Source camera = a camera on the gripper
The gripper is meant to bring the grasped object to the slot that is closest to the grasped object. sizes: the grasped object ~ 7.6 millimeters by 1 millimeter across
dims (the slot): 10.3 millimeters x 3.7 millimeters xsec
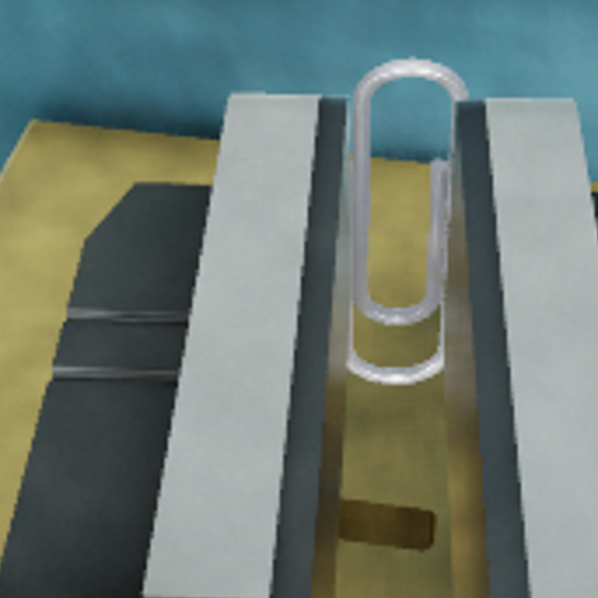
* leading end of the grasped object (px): [394, 381]
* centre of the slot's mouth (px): [362, 521]
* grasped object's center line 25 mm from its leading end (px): [402, 111]
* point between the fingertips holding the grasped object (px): [397, 300]
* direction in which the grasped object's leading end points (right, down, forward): [-0.01, 0.74, 0.67]

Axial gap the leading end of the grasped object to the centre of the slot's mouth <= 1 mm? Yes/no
no
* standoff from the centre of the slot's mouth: 12 mm
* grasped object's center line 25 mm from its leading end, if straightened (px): [405, 64]
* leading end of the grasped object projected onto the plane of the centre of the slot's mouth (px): [390, 504]

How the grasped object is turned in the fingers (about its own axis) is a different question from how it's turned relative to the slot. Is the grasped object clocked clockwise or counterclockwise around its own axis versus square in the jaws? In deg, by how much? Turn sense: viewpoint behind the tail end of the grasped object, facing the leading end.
counterclockwise, 0.8 degrees

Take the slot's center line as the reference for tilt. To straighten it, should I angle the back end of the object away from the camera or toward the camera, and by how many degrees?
Away from the camera, 9.8 degrees

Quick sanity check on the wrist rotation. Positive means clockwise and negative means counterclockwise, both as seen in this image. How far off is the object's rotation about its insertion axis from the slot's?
-9.1°

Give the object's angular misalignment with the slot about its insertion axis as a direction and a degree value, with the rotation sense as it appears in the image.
anticlockwise 9.1 deg

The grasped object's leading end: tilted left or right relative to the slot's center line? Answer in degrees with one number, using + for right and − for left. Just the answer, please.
+0.3

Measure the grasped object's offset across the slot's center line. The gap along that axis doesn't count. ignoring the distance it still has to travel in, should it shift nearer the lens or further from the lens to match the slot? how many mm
nearer the lens, 2 mm
